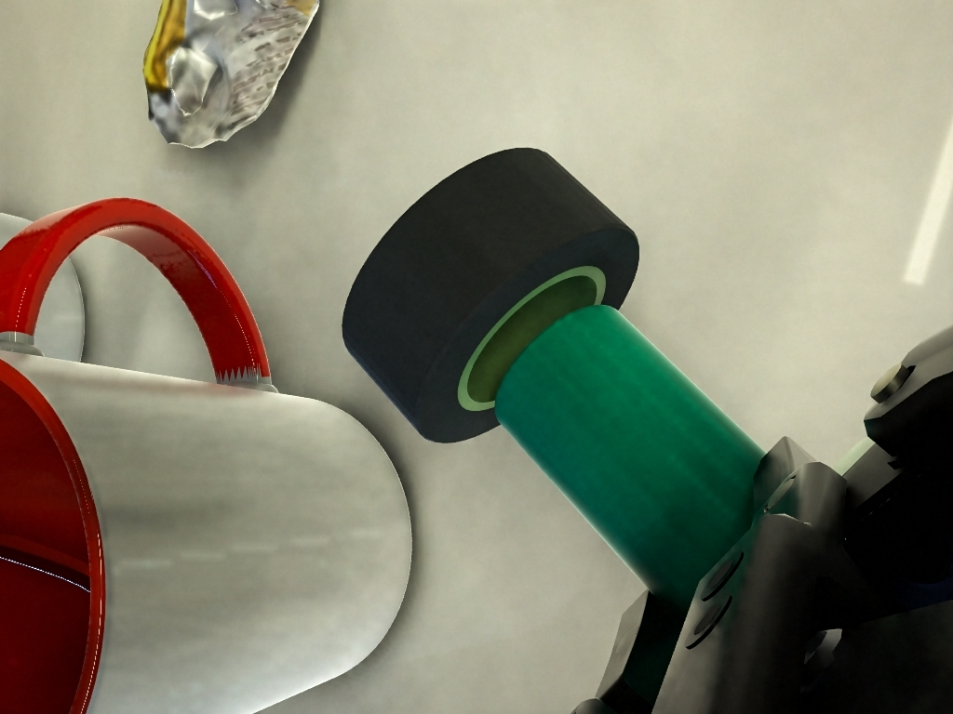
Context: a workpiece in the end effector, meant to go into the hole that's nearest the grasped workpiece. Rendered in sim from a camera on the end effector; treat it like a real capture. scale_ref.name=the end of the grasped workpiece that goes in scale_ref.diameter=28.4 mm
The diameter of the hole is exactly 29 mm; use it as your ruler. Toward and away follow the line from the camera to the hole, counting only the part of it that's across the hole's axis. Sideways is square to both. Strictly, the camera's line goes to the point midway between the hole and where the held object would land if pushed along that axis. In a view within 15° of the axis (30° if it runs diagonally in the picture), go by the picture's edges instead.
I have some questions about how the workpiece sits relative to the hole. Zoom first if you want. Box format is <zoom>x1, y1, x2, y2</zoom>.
<zoom>350, 254, 810, 714</zoom>
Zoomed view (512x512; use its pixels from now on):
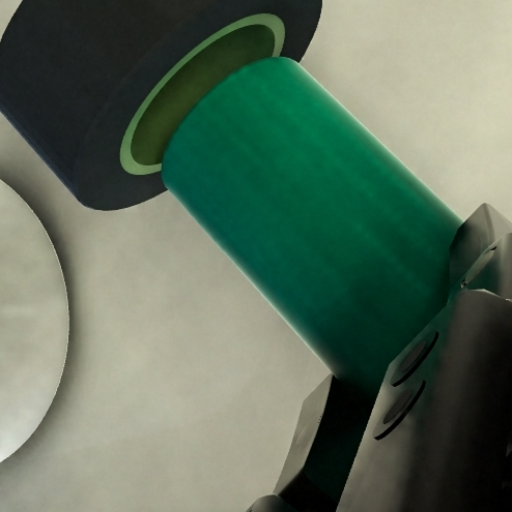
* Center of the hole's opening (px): (204, 96)
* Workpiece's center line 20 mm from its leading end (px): (314, 211)
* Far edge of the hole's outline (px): (226, 119)
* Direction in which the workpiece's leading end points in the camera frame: [-0.59, -0.65, 0.49]
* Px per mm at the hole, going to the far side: 2.4
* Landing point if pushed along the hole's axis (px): (214, 107)
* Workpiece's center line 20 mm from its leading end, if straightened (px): (318, 213)
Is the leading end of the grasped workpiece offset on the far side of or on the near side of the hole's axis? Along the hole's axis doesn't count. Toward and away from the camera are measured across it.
Far side
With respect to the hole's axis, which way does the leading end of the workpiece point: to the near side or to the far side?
Far side
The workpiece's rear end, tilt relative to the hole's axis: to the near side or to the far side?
Near side
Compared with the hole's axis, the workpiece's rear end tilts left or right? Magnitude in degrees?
0°
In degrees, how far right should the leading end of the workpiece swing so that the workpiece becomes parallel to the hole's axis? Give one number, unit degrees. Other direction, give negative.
0
